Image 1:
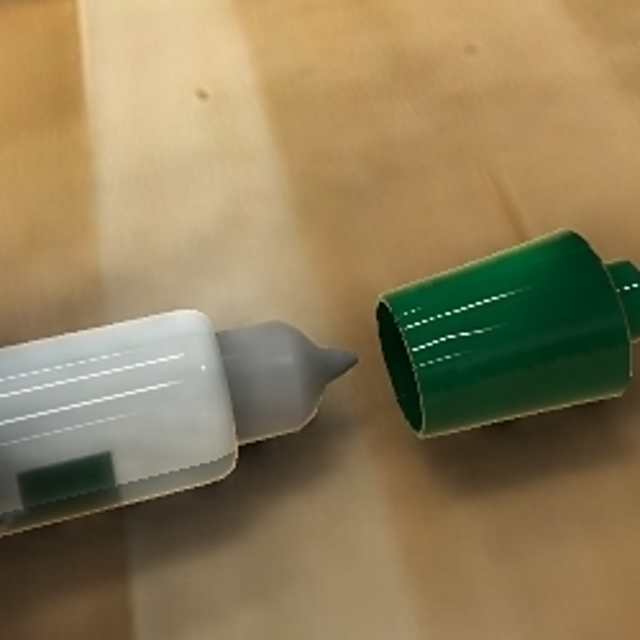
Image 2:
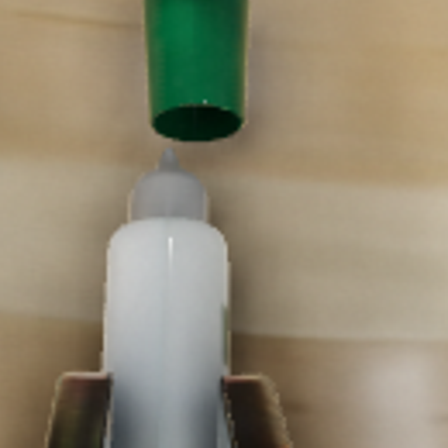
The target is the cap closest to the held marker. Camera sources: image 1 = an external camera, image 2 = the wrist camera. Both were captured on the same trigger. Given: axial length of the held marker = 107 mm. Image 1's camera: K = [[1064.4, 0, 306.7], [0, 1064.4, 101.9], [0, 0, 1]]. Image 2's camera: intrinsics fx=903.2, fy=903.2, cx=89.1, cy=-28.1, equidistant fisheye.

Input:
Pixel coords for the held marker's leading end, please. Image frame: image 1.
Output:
[356, 357]

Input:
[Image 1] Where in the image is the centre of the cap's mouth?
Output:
[398, 365]

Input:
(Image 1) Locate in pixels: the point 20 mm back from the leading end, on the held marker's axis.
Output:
[173, 399]

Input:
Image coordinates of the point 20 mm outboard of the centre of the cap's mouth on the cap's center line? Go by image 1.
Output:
[211, 420]

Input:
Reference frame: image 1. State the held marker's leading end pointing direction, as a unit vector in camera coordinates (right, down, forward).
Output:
[0.96, -0.16, 0.23]

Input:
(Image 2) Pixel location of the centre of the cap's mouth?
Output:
[196, 124]

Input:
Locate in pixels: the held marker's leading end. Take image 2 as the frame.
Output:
[169, 148]

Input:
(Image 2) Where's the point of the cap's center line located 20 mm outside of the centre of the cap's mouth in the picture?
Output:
[196, 246]

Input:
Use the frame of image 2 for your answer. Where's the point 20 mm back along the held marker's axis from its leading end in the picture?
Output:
[167, 268]

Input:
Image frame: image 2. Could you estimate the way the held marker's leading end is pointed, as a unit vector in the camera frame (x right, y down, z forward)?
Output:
[0.05, -0.78, 0.63]

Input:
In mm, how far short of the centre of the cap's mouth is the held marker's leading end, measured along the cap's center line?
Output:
3.3 mm

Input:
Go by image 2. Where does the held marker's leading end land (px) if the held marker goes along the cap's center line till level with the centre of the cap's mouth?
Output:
[169, 129]

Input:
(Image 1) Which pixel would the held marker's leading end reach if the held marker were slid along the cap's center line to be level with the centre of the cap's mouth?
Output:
[385, 349]

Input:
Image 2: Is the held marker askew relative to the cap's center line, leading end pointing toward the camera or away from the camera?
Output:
Away

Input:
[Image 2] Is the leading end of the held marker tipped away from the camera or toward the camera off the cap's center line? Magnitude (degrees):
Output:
Away, 5.0 degrees

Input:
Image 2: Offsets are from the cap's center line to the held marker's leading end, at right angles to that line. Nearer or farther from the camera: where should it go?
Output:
nearer

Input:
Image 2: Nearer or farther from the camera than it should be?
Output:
farther

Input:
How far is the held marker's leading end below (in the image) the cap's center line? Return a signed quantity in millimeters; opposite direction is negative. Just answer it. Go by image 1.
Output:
-2.0
